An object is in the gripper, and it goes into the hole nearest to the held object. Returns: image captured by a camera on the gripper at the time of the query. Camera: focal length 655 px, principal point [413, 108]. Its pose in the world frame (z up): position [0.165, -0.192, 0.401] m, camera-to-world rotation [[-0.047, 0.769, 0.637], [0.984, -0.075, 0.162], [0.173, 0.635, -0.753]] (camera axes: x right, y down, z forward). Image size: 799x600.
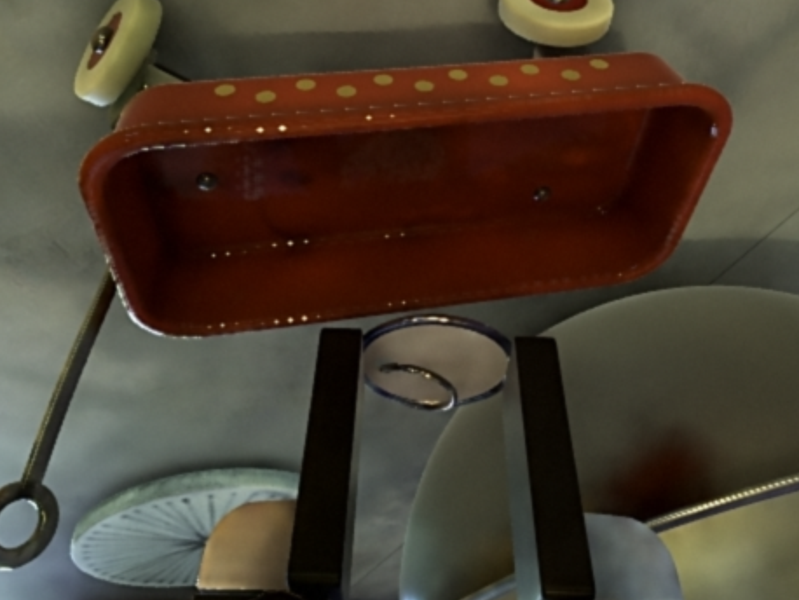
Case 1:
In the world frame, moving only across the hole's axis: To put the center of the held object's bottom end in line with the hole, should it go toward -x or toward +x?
-x
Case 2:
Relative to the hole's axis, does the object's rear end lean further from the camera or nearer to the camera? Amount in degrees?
Nearer, 2°
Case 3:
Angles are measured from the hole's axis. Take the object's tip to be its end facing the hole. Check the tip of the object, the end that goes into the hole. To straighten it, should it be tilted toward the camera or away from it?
Toward the camera
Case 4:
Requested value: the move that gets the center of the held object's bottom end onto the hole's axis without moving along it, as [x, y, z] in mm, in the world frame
[-27.2, -0.8, 0.0]
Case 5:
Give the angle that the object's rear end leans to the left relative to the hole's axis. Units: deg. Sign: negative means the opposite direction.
+11
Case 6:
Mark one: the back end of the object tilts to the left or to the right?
left
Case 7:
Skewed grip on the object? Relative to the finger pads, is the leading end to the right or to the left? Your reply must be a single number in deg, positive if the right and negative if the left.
0
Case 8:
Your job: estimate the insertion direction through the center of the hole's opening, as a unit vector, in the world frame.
[0.00, 0.00, -1.00]
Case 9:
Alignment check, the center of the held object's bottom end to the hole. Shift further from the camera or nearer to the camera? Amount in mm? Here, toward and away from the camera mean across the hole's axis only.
Nearer, 26.9 mm
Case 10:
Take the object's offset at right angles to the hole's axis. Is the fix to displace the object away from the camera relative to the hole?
No
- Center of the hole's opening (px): [427, 226]
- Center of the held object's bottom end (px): [430, 355]
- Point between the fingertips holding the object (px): [435, 357]
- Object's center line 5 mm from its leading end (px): [430, 381]
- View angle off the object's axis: 61°
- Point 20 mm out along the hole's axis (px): [453, 334]
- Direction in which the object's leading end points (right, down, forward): [0.02, -0.64, 0.76]
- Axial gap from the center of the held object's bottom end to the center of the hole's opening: 7.7 mm
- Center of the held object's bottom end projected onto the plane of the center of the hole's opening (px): [422, 318]
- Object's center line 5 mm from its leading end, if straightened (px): [436, 381]
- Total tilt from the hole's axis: 11°
